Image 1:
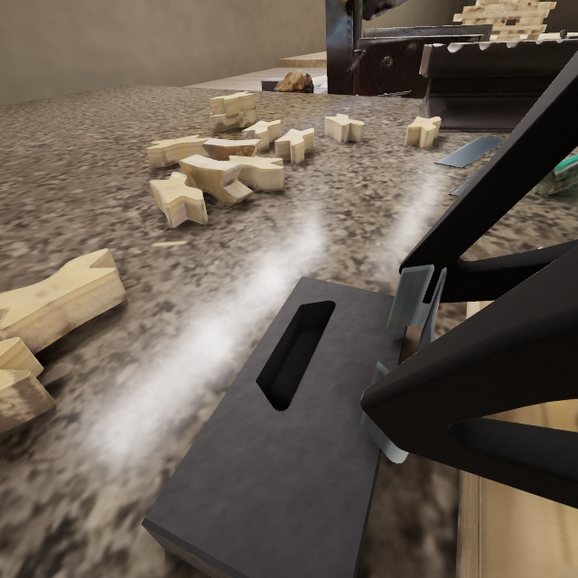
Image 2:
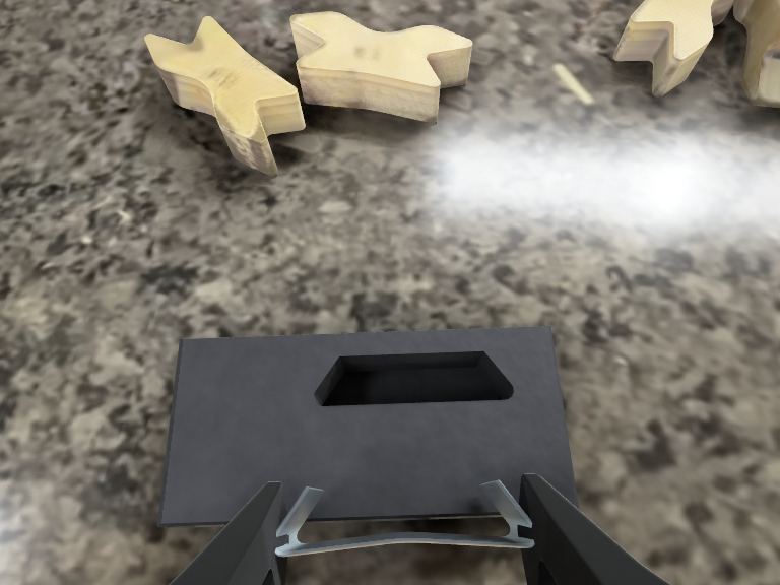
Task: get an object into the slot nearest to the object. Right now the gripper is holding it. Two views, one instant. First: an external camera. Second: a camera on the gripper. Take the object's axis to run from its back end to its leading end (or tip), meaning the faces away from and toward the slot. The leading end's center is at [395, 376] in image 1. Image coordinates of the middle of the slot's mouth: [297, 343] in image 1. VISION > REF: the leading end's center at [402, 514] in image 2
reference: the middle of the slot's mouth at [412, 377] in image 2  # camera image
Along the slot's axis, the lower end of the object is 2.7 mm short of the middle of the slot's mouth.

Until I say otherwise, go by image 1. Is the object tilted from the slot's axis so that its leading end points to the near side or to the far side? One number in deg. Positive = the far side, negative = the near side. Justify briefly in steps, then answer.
If it were straight, the object would be seen about 39° from end-on
It's seen about 39° from end-on
Its back end leans 39 - 39 = 0°
So: 0
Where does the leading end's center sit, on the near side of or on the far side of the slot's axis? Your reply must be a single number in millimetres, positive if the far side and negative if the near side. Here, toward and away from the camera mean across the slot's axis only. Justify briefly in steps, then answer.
Image 1: leading end at [395, 376], slot at [297, 343]
Image 2: leading end at [402, 514], slot at [412, 377]
Let g be the gap along the axis, d the offset away from image 1's camera, and s the offset to the right in image 1
s ≈ 29.1 mm
In image 1 it looks -9.6 mm out along the axis: 0.67 g + 0.73 d - 0.15 s = -9.6
In image 2 it looks 0.1 mm across the axis (right is positive): 0.95 d + 0.32 s = 0.1
Solving: g = 2.8 mm, d = -9.7 mm
So: -9.7
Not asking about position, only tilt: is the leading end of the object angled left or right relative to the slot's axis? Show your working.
Leading end at [395, 376]
20 mm back along its center line: [413, 325]
If it were straight, that would be at [409, 324]
The difference has a component of 4.3 px right
At about 4.44 px/mm, that's 4.3 / 4.44 = 1.0 mm
Its back end leans asin(1.0 / 20) = 3° that way, so its leading end points left
So: left
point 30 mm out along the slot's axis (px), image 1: [295, 265]
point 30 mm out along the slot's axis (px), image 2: [415, 337]
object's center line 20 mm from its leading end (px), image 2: [403, 516]
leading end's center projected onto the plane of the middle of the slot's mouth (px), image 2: [402, 515]
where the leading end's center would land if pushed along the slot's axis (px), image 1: [393, 382]
